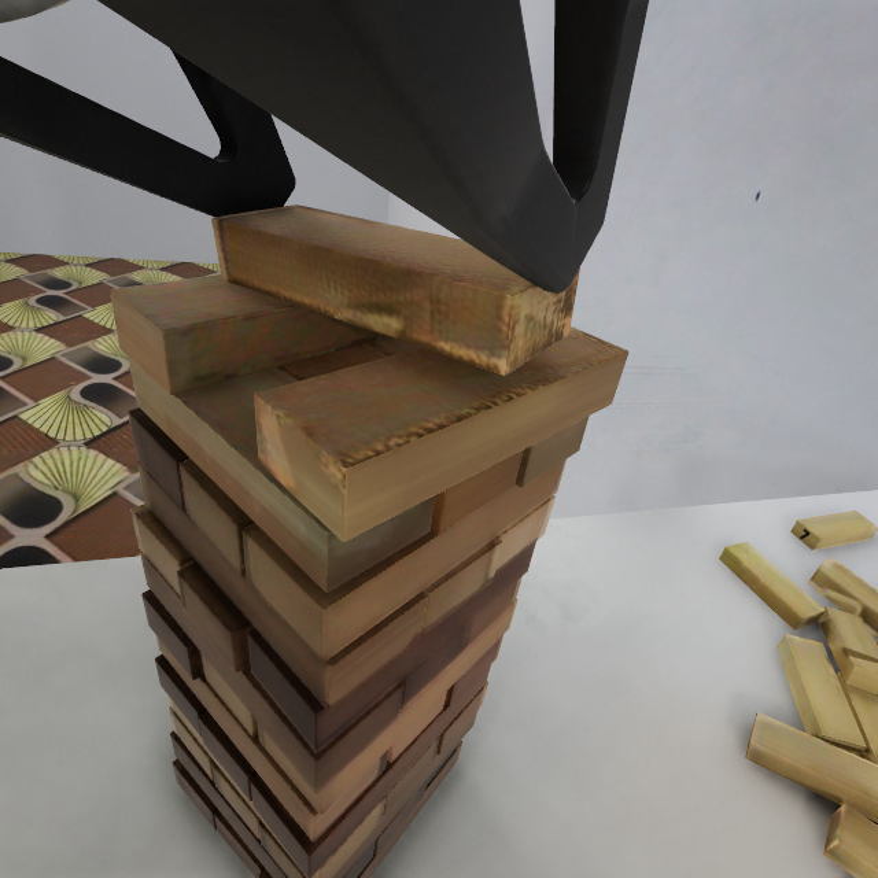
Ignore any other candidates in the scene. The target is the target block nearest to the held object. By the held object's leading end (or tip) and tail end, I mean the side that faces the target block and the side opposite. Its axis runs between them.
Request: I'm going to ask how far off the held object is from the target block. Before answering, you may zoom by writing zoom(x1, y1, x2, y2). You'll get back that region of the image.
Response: zoom(110, 70, 620, 580)
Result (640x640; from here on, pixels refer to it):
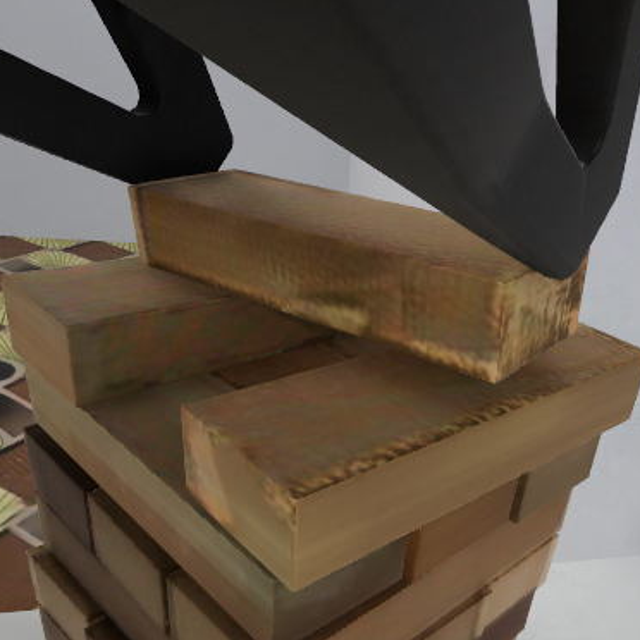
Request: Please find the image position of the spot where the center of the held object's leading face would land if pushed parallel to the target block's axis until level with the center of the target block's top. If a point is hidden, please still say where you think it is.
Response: [332, 385]
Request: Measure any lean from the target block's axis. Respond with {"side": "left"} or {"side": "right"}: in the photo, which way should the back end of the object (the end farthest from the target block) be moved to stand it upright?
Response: {"side": "right"}
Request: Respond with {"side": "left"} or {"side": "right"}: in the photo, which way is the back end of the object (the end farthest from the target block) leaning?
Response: {"side": "left"}
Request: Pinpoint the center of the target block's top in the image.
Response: [325, 387]
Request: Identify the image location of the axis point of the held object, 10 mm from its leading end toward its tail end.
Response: [339, 229]
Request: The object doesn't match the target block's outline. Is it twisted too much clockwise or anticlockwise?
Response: anticlockwise
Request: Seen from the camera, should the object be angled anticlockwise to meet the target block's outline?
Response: No
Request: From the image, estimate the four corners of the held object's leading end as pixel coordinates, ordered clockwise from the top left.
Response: [139, 264], [241, 238], [576, 333], [495, 385]
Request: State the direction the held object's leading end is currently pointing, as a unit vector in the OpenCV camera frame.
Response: [-0.04, 0.84, 0.53]
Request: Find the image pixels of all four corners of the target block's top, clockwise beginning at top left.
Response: [218, 370], [325, 342], [431, 404], [325, 445]
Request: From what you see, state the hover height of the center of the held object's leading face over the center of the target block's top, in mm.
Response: 16 mm
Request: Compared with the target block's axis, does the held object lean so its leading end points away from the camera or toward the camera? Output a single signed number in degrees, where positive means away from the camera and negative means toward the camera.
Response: -1
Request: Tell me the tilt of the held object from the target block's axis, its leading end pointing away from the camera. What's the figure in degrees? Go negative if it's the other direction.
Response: -1
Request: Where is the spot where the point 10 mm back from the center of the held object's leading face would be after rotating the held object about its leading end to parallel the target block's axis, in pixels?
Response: [345, 230]
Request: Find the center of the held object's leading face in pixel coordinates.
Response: [340, 295]
